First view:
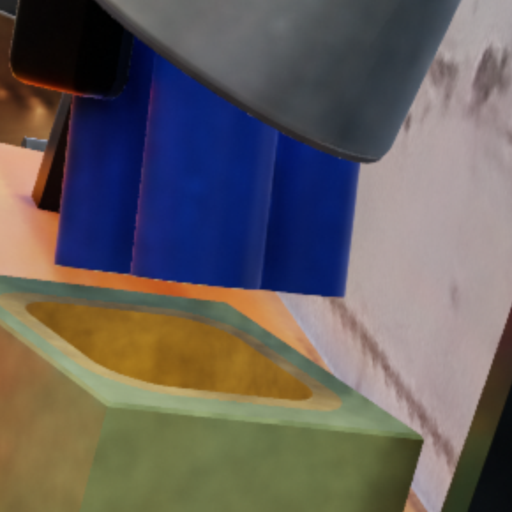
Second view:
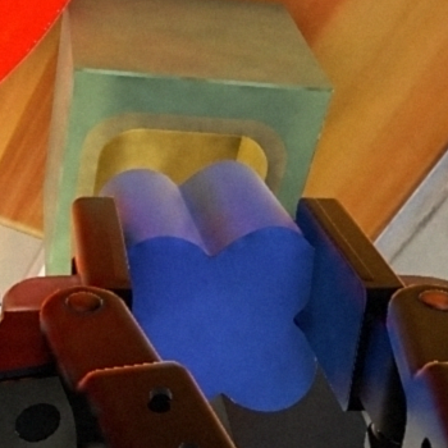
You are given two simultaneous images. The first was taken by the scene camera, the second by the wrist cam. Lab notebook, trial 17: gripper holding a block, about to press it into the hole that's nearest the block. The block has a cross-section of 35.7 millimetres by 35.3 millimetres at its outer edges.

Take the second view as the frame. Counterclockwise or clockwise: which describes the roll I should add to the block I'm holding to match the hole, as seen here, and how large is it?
Clockwise, 10°.
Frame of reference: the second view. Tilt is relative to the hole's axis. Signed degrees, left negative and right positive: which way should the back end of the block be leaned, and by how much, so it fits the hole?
-4°
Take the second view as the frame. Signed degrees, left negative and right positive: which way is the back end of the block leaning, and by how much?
+4°
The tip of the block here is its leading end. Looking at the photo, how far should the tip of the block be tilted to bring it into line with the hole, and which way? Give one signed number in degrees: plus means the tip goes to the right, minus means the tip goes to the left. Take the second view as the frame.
4°
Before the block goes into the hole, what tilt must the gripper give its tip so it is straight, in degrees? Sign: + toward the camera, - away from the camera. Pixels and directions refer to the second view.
+14°
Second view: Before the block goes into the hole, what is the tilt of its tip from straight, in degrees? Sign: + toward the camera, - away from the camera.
-14°
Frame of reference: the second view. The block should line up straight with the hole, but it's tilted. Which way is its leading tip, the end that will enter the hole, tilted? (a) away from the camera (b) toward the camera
a
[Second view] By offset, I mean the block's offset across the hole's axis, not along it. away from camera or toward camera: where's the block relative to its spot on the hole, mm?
away from camera, 2.2 mm
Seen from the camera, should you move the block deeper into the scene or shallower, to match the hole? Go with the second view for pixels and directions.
Shallower
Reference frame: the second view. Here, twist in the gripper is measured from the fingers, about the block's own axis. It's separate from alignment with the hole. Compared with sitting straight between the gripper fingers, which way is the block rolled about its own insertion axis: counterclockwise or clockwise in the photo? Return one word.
counterclockwise
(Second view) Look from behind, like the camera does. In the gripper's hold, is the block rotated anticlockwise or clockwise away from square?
It's rotated anticlockwise by 5 degrees.
